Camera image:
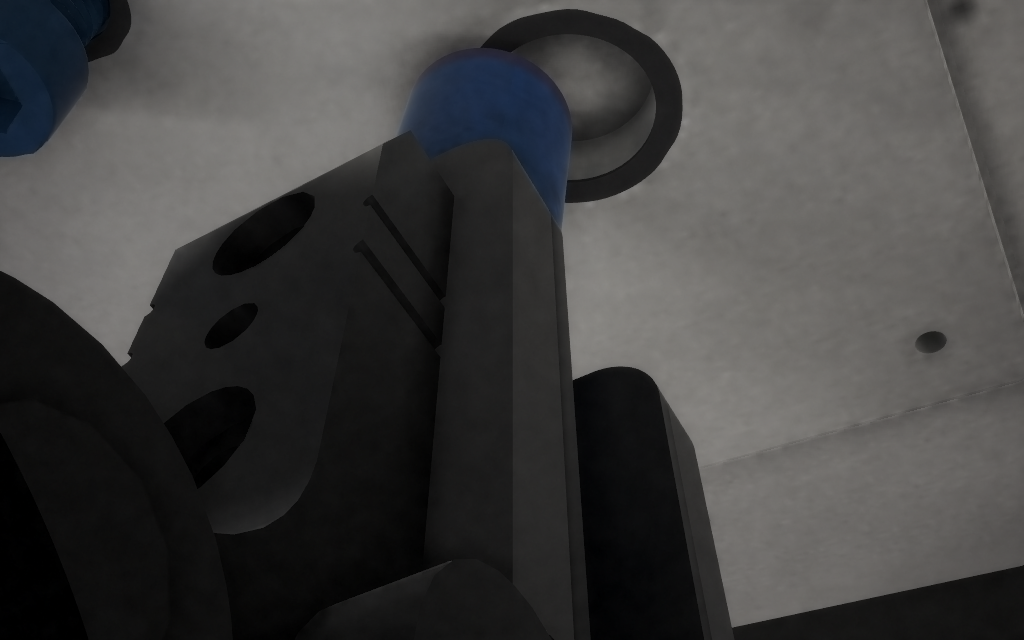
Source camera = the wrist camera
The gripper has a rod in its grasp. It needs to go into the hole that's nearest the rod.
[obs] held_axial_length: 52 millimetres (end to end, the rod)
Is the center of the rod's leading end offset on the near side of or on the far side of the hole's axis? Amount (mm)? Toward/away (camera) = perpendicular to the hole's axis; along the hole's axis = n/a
Near side, 0.4 mm
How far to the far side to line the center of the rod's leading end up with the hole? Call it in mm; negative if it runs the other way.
0.4
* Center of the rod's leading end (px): (490, 122)
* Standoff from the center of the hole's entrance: 4.8 mm
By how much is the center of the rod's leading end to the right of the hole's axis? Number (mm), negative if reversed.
-7.4
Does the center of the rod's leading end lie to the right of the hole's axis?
No
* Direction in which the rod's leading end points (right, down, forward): [0.10, -0.66, 0.74]
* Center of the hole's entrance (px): (568, 111)
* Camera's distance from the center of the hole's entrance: 10.7 cm
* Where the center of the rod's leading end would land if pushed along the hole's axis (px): (495, 97)
